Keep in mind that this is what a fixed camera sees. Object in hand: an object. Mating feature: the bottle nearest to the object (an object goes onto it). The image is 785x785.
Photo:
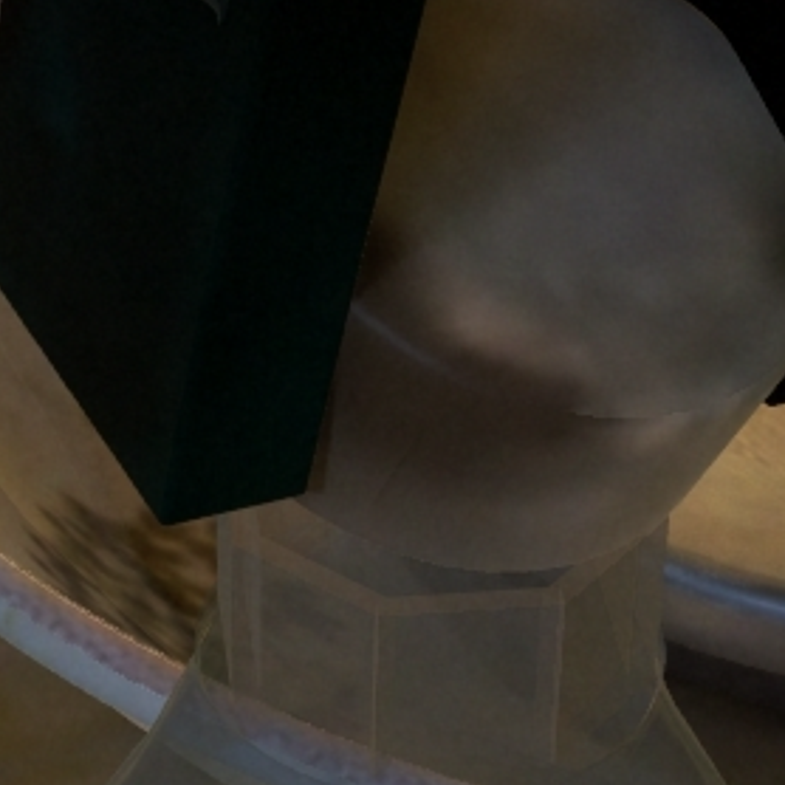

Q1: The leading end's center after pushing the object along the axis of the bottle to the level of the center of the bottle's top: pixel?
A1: [429, 507]
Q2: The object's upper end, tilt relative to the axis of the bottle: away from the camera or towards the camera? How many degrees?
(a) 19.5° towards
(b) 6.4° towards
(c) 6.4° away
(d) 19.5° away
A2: a
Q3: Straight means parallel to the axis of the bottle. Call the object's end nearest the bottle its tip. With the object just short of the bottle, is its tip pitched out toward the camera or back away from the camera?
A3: Back away from the camera
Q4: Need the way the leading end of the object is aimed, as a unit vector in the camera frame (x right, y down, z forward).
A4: [-0.34, 0.53, 0.77]
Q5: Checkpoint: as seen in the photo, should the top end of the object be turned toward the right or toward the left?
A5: left
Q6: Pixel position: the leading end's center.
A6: [436, 326]
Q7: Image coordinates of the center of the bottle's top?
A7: [438, 476]
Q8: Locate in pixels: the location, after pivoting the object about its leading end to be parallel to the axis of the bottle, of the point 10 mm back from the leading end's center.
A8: [443, 142]
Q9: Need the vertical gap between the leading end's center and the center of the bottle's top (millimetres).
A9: 10.7 mm
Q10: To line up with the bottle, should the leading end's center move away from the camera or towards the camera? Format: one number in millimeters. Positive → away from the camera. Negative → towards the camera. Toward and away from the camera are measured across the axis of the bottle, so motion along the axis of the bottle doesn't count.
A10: 2.6
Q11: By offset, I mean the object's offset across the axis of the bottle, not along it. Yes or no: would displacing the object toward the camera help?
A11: No
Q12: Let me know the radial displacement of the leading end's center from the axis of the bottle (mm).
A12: 2.7 mm
